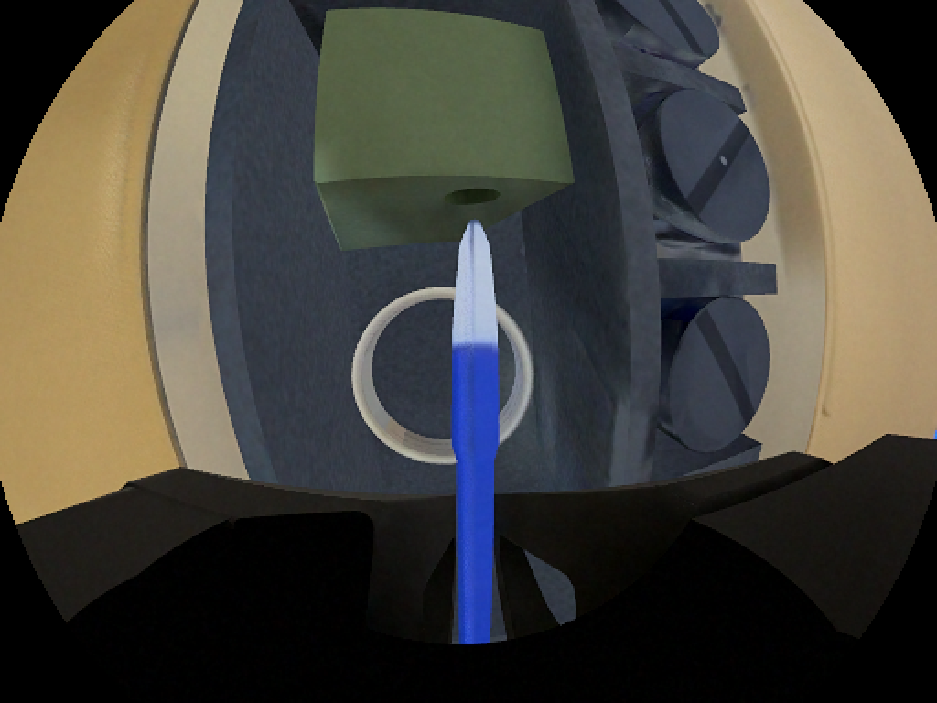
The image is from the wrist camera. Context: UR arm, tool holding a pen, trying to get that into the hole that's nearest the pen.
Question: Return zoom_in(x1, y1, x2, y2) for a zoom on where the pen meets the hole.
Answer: zoom_in(310, 140, 590, 420)
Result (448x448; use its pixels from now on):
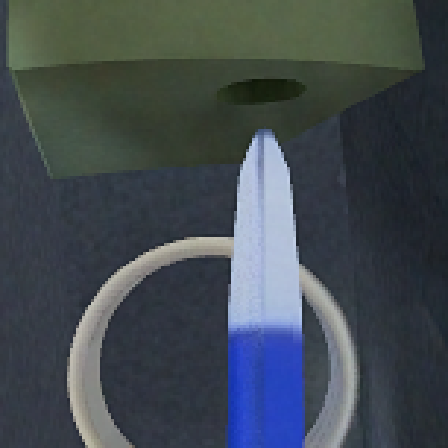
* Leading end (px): (264, 132)
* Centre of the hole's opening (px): (260, 92)
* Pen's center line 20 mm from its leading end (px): (265, 239)
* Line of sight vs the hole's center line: 74°
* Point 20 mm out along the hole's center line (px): (270, 205)
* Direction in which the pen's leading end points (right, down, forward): [0.00, -0.99, 0.11]
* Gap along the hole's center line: 0.007 m
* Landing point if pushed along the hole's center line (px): (260, 96)
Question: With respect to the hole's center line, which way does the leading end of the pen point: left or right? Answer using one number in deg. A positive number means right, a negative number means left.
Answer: 4
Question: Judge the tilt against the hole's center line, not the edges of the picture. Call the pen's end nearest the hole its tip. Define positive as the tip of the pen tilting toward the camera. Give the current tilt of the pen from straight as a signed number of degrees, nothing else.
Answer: -17
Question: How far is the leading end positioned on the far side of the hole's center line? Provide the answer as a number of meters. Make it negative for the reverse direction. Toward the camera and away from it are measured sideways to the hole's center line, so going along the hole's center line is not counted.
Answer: 0.003
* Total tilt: 17°
